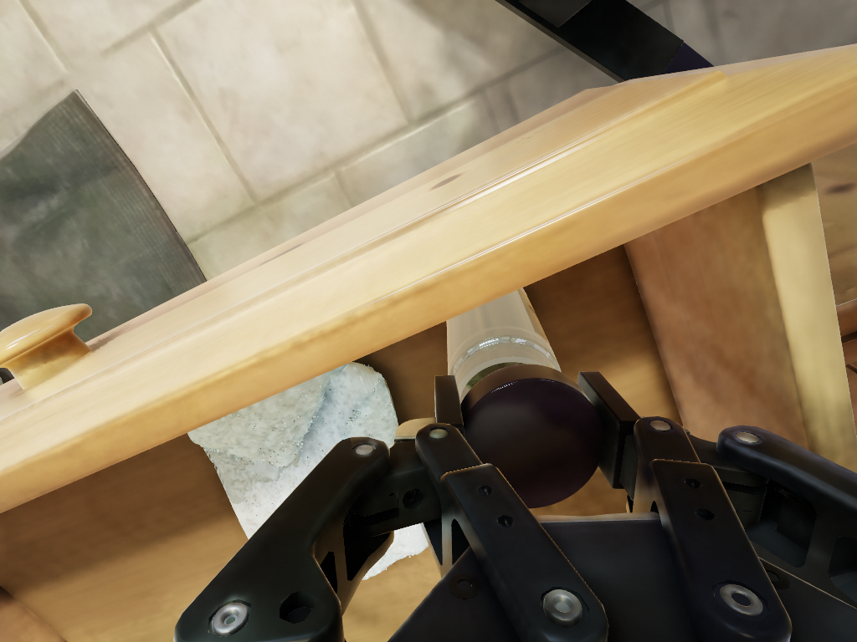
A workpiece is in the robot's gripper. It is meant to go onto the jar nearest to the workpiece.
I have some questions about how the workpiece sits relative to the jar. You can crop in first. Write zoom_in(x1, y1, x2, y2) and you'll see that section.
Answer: zoom_in(400, 300, 620, 520)
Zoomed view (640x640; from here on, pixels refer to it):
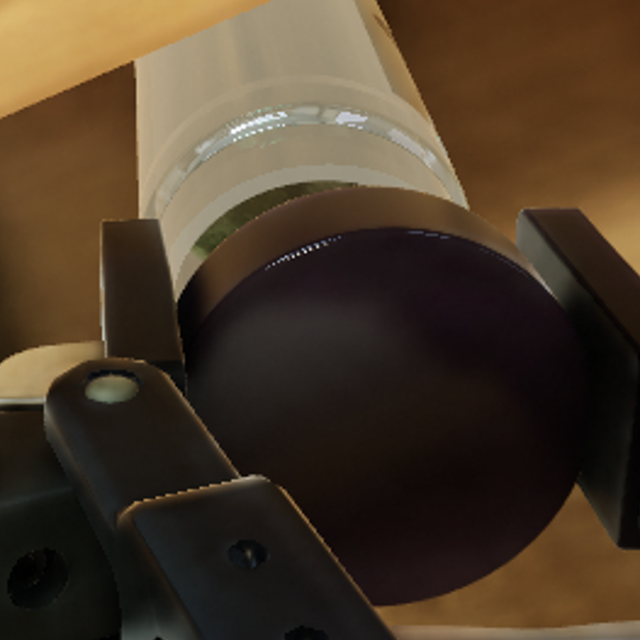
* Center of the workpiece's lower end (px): (358, 370)
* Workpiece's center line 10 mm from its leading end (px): (377, 418)
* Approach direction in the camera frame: [0.04, -0.40, 0.92]
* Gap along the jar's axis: 10.6 mm
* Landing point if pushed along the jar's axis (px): (345, 316)
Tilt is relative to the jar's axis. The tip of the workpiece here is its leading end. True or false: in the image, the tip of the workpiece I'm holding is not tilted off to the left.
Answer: False
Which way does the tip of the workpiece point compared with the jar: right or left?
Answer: Left
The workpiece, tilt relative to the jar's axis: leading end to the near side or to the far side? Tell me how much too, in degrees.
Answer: Far side, 7°
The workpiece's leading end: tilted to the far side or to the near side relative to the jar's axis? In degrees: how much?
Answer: Far side, 7°
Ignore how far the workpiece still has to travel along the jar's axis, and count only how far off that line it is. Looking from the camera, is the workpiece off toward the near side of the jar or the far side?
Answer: Far side
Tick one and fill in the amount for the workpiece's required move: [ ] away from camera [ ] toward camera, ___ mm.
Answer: Toward camera, 1.6 mm
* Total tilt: 8°
